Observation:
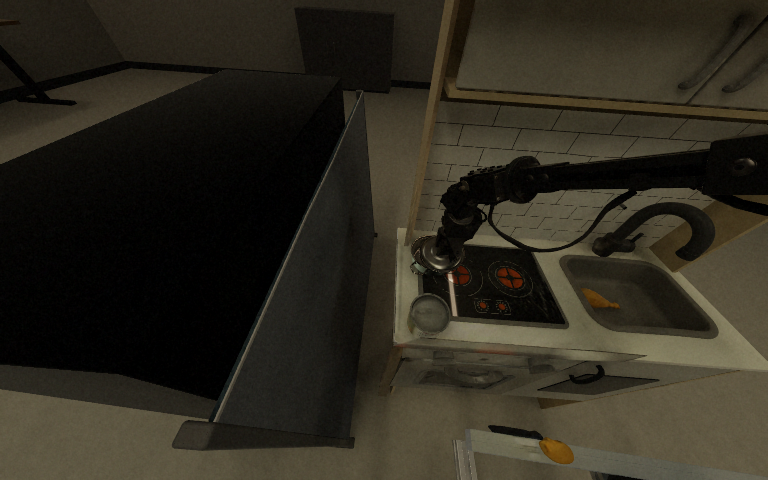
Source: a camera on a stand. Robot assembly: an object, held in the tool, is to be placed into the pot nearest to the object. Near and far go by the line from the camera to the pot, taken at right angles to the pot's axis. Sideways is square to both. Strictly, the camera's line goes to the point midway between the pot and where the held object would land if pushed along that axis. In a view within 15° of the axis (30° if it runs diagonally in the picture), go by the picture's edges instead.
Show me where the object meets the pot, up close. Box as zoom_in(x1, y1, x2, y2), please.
zoom_in(380, 220, 480, 320)
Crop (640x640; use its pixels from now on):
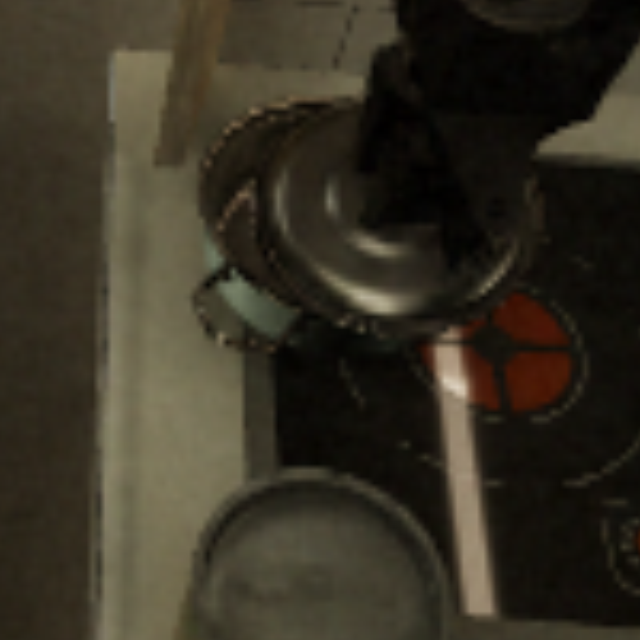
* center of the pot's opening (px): (345, 202)
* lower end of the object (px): (393, 209)
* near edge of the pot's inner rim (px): (306, 306)
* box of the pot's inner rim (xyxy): [208, 100, 484, 316]
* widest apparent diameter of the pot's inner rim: 283 px
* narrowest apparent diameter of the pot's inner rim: 205 px
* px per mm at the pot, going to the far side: 2.2

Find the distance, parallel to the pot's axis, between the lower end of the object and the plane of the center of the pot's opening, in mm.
Hard to tell at this size: about 0 to 26 mm. A closer look would settle it.
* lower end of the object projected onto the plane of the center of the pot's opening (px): (381, 242)
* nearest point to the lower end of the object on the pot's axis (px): (356, 168)

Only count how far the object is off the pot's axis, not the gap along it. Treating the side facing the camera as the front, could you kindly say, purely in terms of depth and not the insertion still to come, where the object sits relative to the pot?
In front of it

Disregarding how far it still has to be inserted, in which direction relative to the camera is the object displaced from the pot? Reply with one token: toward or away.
toward

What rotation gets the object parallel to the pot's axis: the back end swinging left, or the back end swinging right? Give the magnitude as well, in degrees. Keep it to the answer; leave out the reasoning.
7.9 degrees right

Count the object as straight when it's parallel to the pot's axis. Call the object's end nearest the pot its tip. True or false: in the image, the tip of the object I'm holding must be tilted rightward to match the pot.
False

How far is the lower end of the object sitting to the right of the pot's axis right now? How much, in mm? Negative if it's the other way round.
15.3

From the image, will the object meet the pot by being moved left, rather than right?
Yes

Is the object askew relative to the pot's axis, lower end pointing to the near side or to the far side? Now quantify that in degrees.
12.0 degrees to the far side

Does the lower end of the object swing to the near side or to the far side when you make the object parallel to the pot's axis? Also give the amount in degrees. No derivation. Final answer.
12.0 degrees to the near side
